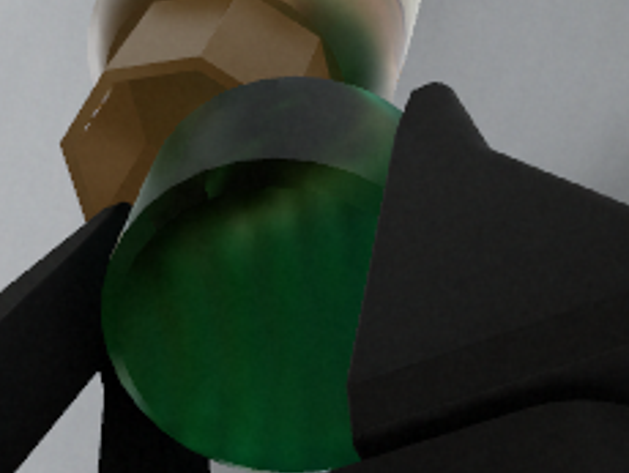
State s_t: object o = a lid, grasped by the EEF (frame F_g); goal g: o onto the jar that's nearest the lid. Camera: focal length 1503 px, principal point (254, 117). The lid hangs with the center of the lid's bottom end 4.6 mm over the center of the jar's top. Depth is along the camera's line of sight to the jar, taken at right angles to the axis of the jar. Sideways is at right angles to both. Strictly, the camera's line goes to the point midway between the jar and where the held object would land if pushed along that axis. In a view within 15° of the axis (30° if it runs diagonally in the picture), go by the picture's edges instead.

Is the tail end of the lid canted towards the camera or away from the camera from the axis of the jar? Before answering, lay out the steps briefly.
Leading end at (301, 223)
20 mm back along its center line: (279, 320)
If it were straight, that would be at (259, 340)
The difference has a component of 24.8 px towards the camera
At about 9.26 px/mm, that's 24.8 / 9.26 = 2.7 mm
Its tail end leans asin(2.7 / 20) = 8° that way, so its leading end points away from the camera
=> towards
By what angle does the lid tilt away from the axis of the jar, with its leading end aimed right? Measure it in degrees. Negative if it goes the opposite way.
-2
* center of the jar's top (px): (184, 173)
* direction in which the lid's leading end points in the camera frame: [0.12, -0.35, 0.93]
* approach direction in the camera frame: [0.21, -0.45, 0.87]
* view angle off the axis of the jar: 33°
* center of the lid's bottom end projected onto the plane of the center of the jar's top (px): (309, 200)
